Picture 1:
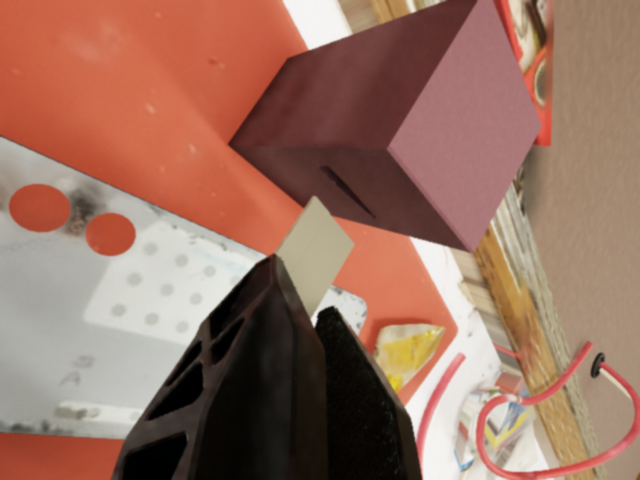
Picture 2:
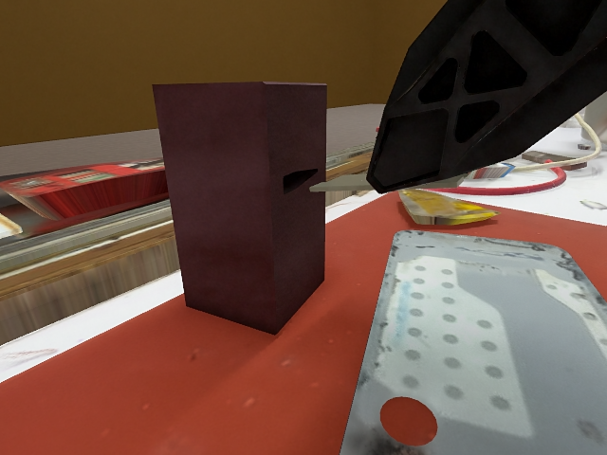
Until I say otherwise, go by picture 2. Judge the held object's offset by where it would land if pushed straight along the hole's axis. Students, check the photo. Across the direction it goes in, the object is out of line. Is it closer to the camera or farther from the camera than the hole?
Farther
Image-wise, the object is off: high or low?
Low
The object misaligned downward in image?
Yes
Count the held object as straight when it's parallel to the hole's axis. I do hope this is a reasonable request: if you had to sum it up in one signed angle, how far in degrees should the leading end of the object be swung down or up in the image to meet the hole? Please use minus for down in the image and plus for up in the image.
+7°
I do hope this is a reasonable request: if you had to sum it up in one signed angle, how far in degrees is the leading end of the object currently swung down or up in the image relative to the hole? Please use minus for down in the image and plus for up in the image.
-7°
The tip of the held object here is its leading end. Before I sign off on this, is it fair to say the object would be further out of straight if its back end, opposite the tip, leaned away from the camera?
No
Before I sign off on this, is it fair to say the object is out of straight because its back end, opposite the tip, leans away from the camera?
No
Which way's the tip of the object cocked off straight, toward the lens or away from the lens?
Away
